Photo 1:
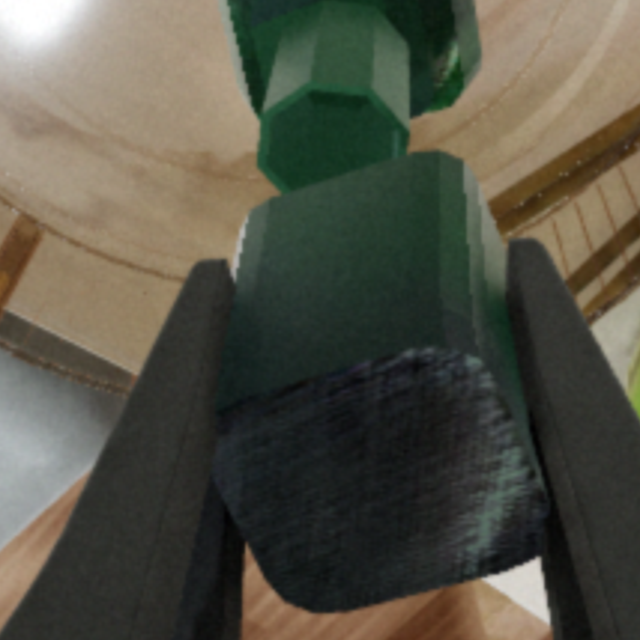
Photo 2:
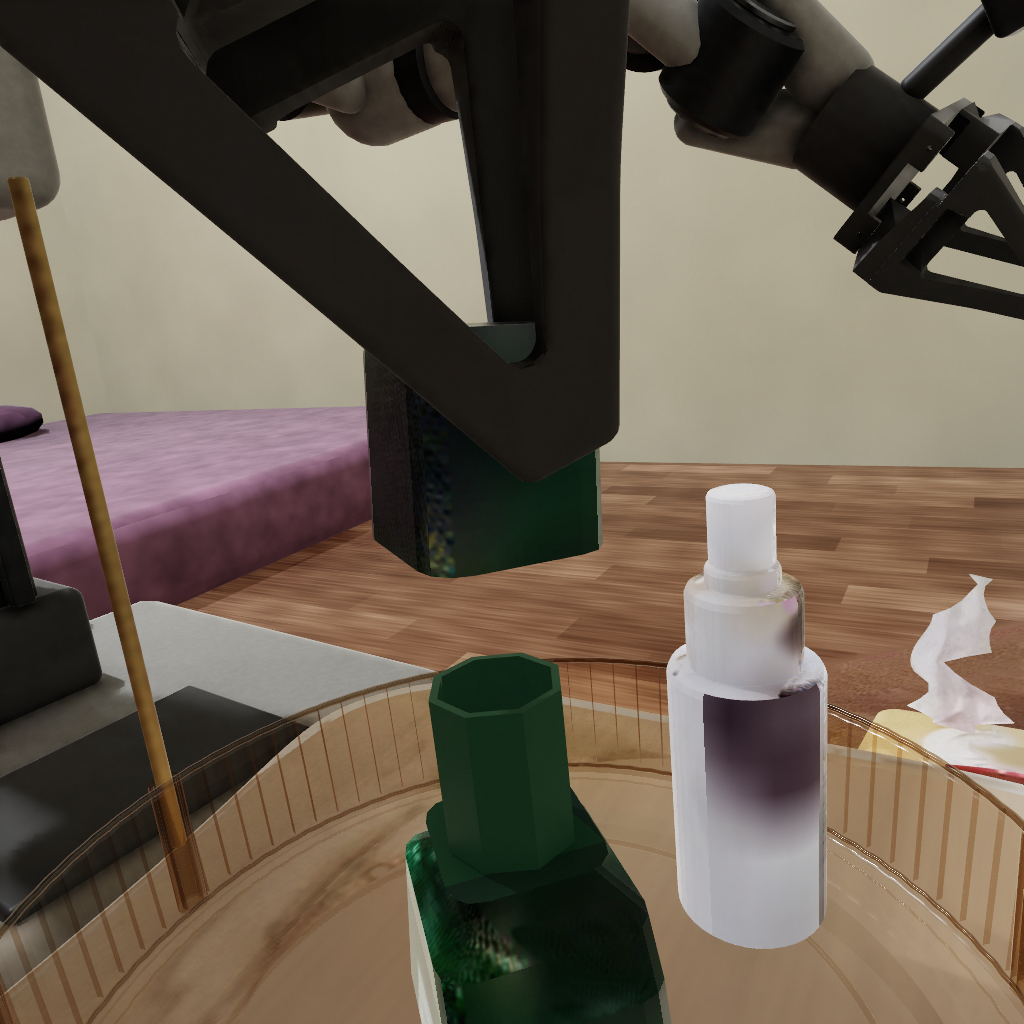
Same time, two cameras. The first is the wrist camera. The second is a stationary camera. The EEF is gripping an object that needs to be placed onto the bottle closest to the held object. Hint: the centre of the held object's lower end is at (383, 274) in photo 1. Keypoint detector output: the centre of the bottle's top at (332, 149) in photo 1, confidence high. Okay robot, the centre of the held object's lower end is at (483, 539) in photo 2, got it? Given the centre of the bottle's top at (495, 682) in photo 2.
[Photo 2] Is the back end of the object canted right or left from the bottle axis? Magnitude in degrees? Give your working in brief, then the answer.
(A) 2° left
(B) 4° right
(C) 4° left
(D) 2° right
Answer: Leading end at (483, 539)
30 mm back along its center line: (475, 339)
If it were straight, that would be at (460, 340)
The difference has a component of 14.4 px right
At about 6.96 px/mm, that's 14.4 / 6.96 = 2.1 mm
Its back end leans asin(2.1 / 30) = 4° that way, so its leading end points left
Final answer: B

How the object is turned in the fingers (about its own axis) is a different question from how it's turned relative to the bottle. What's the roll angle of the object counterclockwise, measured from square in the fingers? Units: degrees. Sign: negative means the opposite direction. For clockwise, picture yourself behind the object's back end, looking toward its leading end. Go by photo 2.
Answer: 16

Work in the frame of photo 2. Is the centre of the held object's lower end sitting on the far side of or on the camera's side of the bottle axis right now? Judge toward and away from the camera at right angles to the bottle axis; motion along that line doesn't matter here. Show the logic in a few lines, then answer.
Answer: Photo 2: leading end at (483, 539), bottle at (495, 682)
Photo 1: leading end at (383, 274), bottle at (332, 149)
Let g be the gap along the axis, d the offset away from photo 2's camera, and s the offset to the right in photo 2
s ≈ 0.8 mm
In photo 2 it looks 21.6 mm out along the axis: 0.89 g + 0.45 d = 21.6
In photo 1 it looks 7.9 mm across the axis (right is positive): -1.0 d - 0.06 s = 7.9
Solving: g = 28.3 mm, d = -7.9 mm
Final answer: camera's side

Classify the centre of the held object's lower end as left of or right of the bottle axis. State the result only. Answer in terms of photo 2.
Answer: right
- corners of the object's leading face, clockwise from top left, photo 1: (224, 212), (460, 136), (539, 334), (313, 399)
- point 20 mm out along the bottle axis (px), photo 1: (323, 233)
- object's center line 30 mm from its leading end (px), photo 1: (378, 468)
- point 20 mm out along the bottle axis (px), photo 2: (482, 573)
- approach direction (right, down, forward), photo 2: [0.10, 0.96, 0.26]
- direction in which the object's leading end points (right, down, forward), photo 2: [0.03, 0.97, 0.25]
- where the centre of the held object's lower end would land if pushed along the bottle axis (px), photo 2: (502, 704)
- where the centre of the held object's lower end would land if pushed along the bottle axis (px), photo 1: (385, 148)

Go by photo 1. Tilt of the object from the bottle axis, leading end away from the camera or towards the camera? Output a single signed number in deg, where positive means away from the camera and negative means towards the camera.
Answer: 4

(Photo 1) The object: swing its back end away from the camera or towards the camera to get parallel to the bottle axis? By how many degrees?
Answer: away, 4°
